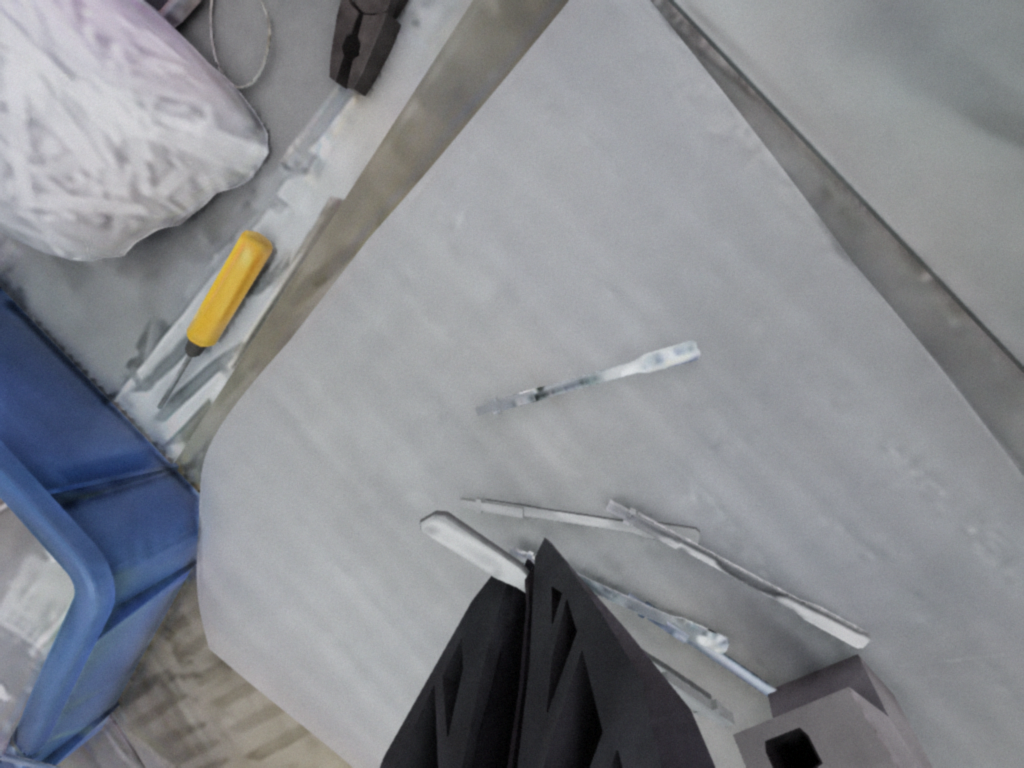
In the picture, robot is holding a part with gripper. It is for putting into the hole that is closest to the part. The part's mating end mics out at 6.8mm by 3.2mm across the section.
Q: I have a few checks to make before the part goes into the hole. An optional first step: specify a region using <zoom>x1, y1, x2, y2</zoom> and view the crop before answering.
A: <zoom>620, 518, 870, 768</zoom>
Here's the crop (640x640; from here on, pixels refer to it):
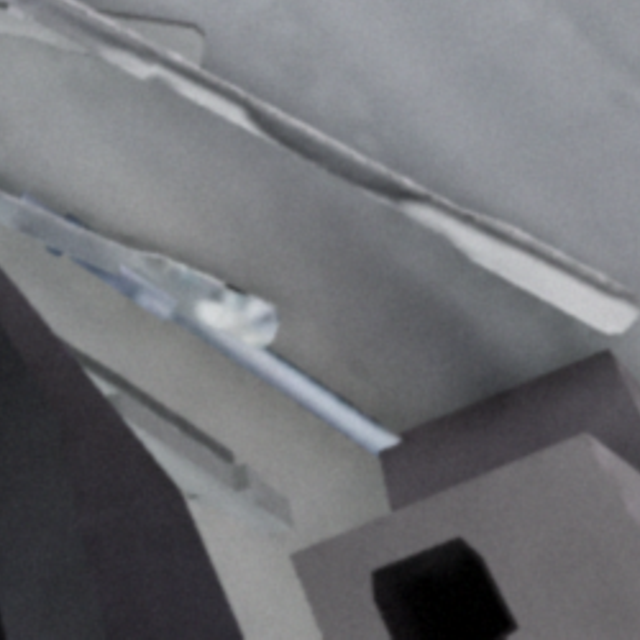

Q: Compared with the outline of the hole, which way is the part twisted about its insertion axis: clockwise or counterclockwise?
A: It's twisted clockwise.

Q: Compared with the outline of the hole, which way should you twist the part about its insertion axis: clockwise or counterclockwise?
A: Twist it counterclockwise.

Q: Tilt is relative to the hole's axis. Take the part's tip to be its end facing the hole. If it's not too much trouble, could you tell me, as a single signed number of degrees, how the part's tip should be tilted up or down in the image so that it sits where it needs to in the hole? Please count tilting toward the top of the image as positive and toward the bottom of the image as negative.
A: +4°

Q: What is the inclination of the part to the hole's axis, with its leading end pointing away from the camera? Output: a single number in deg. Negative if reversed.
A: -4

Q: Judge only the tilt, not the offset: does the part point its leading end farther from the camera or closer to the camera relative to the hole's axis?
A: Closer

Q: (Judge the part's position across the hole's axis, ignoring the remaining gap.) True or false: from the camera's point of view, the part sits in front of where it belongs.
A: False

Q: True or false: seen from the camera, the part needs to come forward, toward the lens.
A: True
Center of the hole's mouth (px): (438, 603)
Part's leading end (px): (274, 517)
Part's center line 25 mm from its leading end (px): (136, 426)
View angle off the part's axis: 31°
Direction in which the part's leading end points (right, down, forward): [0.70, 0.61, 0.37]
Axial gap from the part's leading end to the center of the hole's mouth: 27.2 mm
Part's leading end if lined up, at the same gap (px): (326, 547)
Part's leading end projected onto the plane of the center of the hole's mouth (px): (388, 573)
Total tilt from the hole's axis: 6°
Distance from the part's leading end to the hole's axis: 5.5 mm
